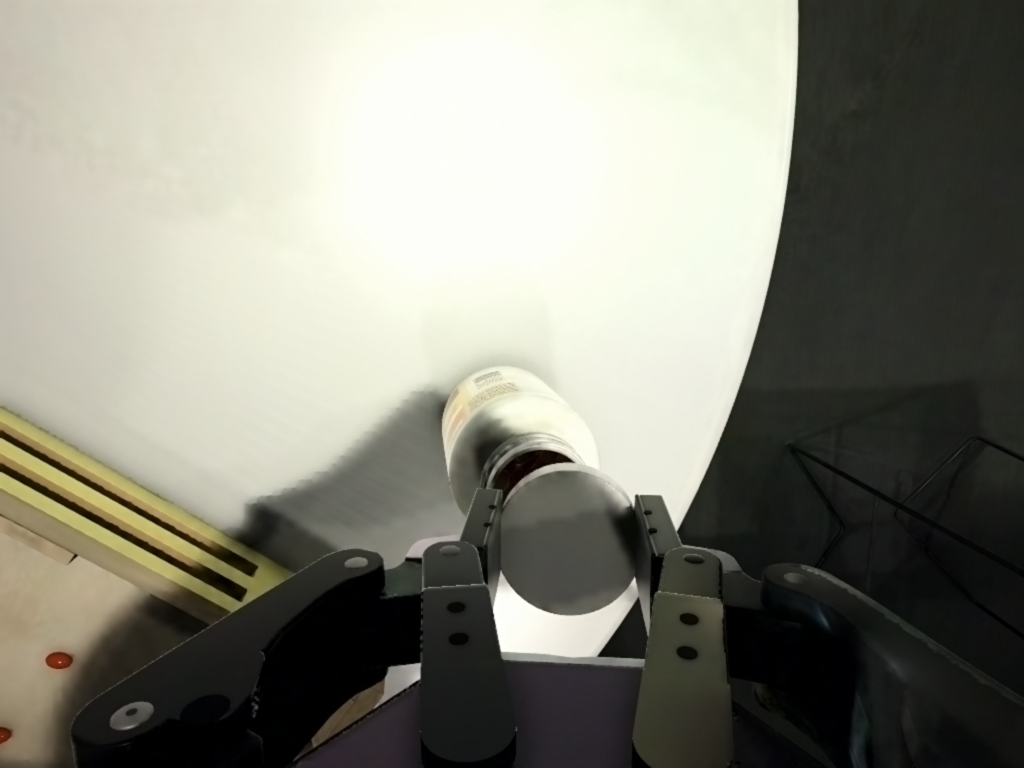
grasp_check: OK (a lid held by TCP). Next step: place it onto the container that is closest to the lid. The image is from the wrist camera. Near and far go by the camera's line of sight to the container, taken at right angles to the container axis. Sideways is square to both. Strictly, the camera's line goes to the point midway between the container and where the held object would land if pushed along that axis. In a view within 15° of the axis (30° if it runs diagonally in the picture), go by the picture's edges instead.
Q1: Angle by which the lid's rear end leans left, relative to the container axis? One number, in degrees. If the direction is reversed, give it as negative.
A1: 7

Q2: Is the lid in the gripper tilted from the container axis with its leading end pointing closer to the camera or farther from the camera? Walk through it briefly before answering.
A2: Leading end at (567, 532)
10 mm back along its center line: (568, 542)
If it were straight, that would be at (576, 547)
The difference has a component of 8.4 px closer to the camera
At about 3.37 px/mm, that's 8.4 / 3.37 = 2.5 mm
Its rear end leans asin(2.5 / 10) = 14° that way, so its leading end points farther from the camera
Answer: farther

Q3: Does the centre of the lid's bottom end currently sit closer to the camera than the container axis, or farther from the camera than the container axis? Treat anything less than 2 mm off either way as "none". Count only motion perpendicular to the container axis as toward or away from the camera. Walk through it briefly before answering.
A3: Leading end at (567, 532), container at (540, 495)
Gap along the axis ≈ 28.9 mm
Pushed straight on, it lands at (547, 495)
Its miss has a component of 3.1 px farther from the camera
Scale that way ≈ 2.84 px/mm
Offset = 3.1 / 2.84 = 1.1 mm
Answer: none
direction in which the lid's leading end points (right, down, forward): [0.08, -0.04, 1.00]
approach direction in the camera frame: [-0.15, -0.20, 0.97]
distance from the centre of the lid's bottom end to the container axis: 2.2 mm
